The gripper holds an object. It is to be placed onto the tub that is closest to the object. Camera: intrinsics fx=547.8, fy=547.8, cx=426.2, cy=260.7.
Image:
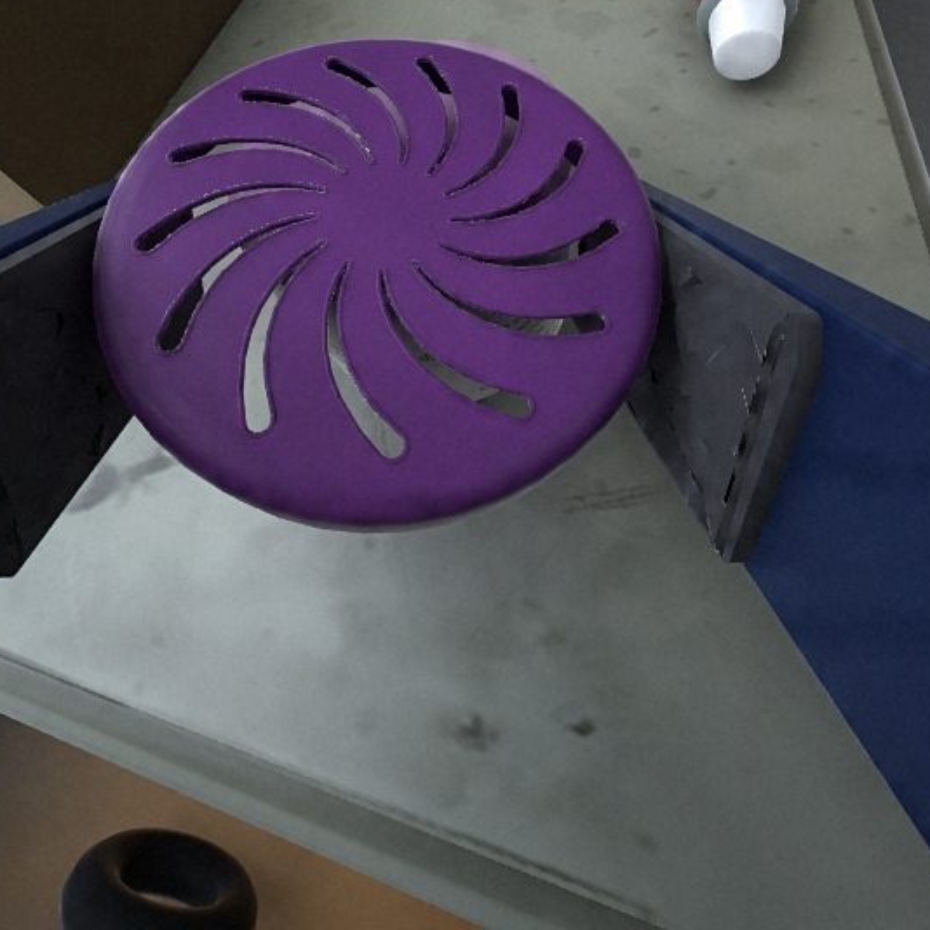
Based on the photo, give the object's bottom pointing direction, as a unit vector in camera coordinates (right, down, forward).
[-0.04, 0.52, 0.86]
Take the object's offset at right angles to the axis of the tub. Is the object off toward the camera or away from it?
toward
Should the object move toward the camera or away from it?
away
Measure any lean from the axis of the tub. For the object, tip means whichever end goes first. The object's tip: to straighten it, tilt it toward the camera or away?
Toward, by 7°.
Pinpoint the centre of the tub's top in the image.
[393, 149]
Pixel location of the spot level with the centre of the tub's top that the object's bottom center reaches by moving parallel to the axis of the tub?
[401, 284]
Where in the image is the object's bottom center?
[386, 251]
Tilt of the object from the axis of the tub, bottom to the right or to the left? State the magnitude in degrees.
12° left
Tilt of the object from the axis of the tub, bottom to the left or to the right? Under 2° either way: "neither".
left
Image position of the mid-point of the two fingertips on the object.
[390, 248]
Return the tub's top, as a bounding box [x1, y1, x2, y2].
[228, 40, 575, 304]
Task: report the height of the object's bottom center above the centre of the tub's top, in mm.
7.7
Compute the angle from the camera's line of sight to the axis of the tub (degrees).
48
